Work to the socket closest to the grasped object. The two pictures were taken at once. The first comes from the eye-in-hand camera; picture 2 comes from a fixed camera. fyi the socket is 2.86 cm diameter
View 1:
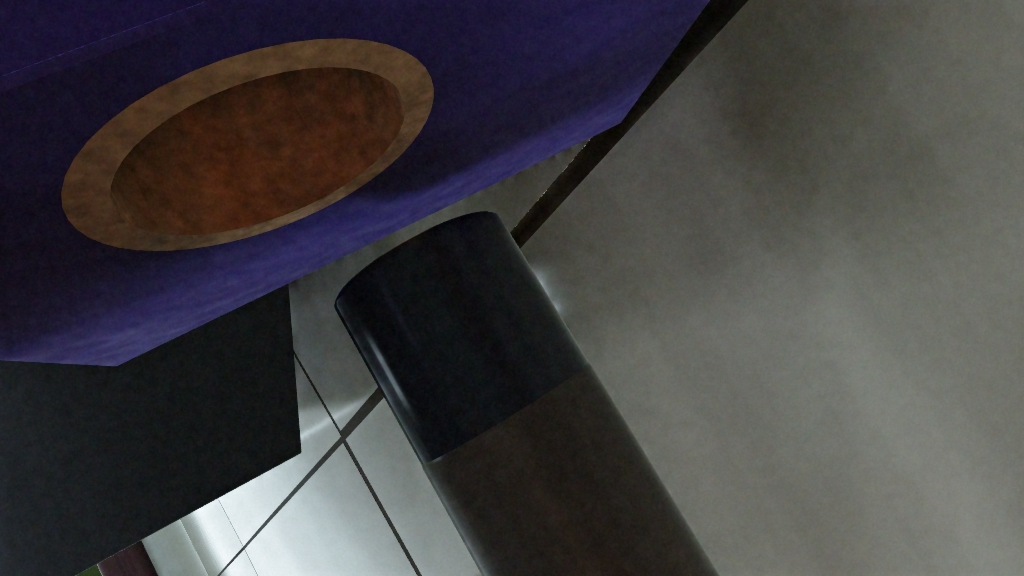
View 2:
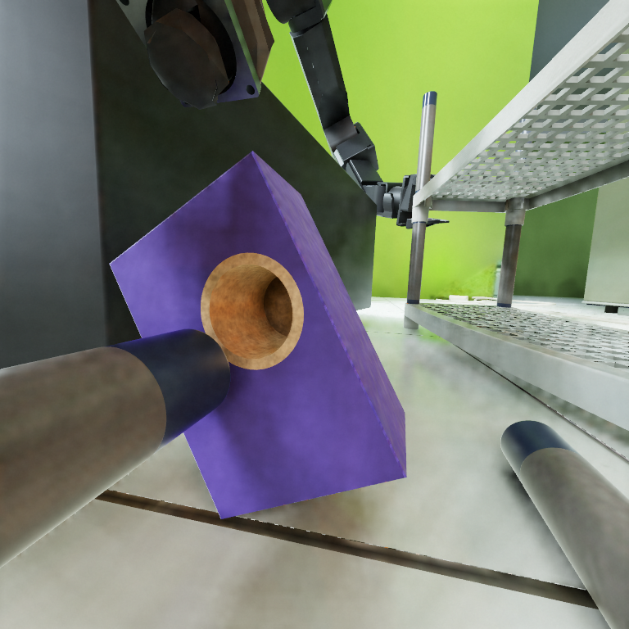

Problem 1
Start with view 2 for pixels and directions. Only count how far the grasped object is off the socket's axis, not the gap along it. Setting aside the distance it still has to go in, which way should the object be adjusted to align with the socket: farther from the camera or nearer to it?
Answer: Nearer
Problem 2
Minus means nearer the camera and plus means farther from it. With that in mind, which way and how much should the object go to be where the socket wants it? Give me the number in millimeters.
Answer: -14.7 mm
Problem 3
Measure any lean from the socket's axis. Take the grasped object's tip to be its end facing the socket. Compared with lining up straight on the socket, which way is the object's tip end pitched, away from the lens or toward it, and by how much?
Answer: Away from the lens, 3°
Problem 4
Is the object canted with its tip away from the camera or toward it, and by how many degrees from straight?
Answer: Tip away from the camera, 3°
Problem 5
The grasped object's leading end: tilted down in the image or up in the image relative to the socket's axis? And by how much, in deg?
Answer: up, 1°
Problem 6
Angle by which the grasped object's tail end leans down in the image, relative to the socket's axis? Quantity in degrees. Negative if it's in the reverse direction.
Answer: 1
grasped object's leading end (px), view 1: [419, 262]
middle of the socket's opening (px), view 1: [275, 162]
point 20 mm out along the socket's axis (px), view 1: [367, 338]
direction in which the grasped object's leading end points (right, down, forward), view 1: [-0.51, -0.85, 0.12]
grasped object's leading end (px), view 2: [192, 371]
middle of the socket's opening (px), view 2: [248, 312]
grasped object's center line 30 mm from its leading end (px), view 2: [70, 427]
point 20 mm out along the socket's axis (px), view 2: [201, 320]
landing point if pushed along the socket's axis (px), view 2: [221, 359]
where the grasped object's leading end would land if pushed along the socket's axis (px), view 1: [375, 180]
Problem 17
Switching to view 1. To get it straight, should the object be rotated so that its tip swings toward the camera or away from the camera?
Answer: Toward the camera
